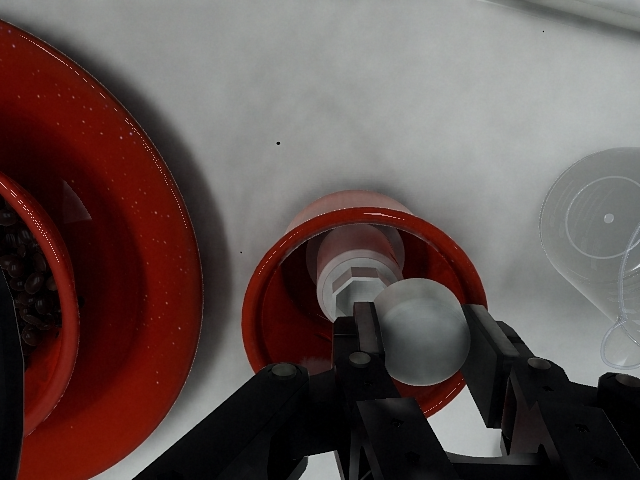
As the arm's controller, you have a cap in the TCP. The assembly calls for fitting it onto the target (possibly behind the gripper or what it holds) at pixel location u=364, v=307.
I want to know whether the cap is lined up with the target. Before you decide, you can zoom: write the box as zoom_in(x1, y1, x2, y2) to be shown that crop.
zoom_in(290, 190, 520, 420)
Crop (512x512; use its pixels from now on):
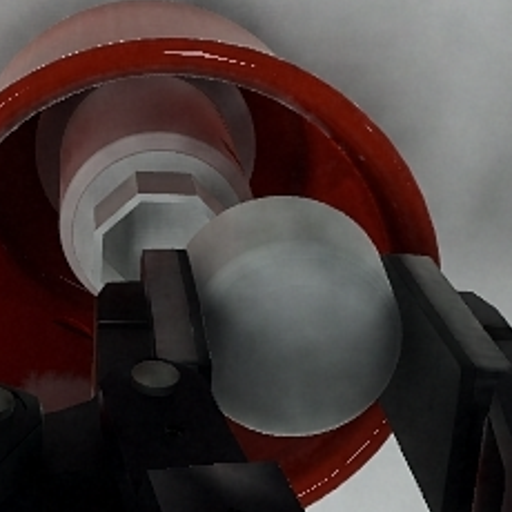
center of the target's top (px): (165, 261)
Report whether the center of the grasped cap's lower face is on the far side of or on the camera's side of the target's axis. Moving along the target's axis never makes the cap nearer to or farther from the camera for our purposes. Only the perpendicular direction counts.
camera's side
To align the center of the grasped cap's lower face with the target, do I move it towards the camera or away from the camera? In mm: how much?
away, 1.9 mm
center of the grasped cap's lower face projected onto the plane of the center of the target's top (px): (251, 228)
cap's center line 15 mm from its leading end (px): (296, 345)
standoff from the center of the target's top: 28.0 mm
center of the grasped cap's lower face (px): (277, 297)
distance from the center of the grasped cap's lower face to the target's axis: 16.0 mm
